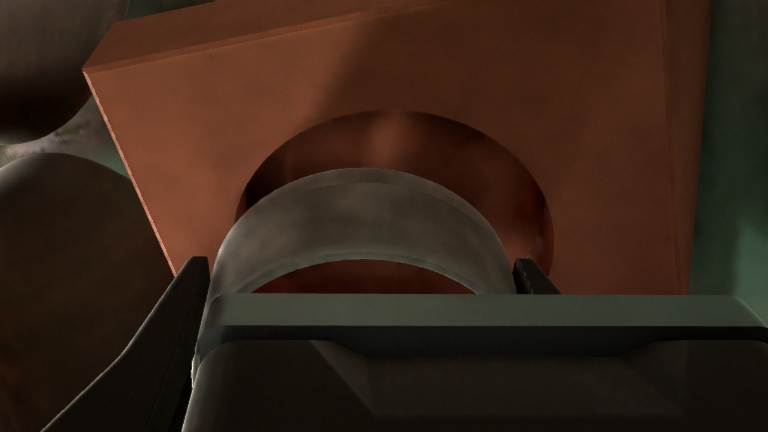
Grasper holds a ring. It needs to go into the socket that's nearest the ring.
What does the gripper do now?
Swing the ring's tail end 3 degrees left, pivoting on its leading end. Shift the ring 0.0053 m right and 0.0065 m closer to the camera. Then slide it straight in.
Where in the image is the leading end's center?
[362, 295]
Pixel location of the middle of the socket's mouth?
[392, 252]
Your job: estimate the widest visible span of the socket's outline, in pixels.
321
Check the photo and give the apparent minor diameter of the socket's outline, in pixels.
257
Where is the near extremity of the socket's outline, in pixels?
[402, 110]
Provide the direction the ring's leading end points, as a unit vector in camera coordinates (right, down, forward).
[-0.02, -0.54, 0.84]
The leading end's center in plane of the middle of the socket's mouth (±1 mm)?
No
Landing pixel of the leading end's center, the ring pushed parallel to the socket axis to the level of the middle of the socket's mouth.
[364, 276]
